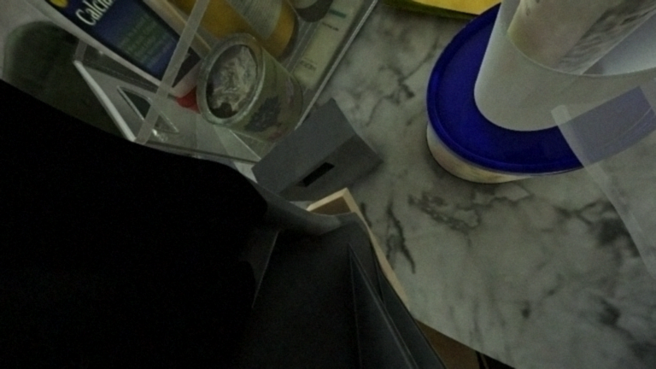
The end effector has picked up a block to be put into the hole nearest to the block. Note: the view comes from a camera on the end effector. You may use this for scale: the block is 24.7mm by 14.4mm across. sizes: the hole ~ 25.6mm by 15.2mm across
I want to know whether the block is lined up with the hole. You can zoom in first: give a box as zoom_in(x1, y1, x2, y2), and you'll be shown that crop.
zoom_in(240, 100, 370, 230)
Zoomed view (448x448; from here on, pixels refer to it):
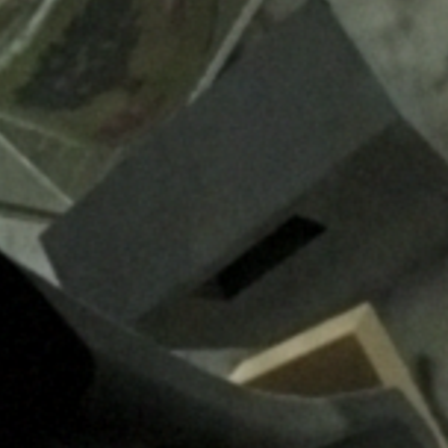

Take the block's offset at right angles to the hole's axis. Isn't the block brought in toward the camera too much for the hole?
Yes

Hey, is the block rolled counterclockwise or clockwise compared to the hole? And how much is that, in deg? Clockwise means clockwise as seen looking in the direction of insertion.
1° counterclockwise

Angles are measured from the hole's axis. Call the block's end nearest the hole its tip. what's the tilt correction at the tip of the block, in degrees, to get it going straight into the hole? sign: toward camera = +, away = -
-23°

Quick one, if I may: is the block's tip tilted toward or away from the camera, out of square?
Toward
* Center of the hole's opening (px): (258, 261)
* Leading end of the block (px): (291, 347)
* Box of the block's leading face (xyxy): [209, 300, 369, 396]
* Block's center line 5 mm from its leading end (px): (307, 375)
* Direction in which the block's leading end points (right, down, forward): [-0.49, -0.87, -0.12]
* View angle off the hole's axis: 70°
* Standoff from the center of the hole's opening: 20.4 mm
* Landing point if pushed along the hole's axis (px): (231, 238)
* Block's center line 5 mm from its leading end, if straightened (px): (307, 375)
